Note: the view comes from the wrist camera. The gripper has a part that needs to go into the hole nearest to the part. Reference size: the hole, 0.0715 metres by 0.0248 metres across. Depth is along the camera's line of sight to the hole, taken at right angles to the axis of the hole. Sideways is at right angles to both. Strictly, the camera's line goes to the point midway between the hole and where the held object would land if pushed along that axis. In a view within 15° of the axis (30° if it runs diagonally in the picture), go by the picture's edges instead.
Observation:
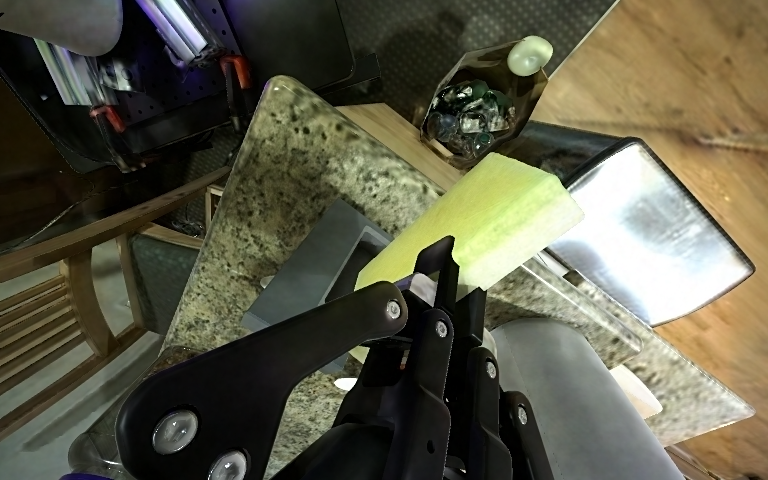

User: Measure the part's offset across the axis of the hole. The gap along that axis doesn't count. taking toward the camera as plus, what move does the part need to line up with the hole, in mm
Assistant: -29.9 mm
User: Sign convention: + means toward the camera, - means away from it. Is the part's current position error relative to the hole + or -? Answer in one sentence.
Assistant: The error is +.
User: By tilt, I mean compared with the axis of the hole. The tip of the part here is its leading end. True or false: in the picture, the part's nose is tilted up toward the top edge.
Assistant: False
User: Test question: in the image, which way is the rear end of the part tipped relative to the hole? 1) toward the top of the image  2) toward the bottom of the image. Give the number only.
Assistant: 1
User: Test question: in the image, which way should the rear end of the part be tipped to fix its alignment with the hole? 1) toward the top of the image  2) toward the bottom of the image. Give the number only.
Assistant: 2
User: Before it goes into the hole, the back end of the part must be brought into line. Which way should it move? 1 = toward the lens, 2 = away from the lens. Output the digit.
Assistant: 1
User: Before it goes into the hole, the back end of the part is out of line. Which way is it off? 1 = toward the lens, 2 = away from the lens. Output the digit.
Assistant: 2
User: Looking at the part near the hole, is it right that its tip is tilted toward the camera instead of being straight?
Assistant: Yes
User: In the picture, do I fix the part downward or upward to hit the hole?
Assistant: Fix it upward in the picture.
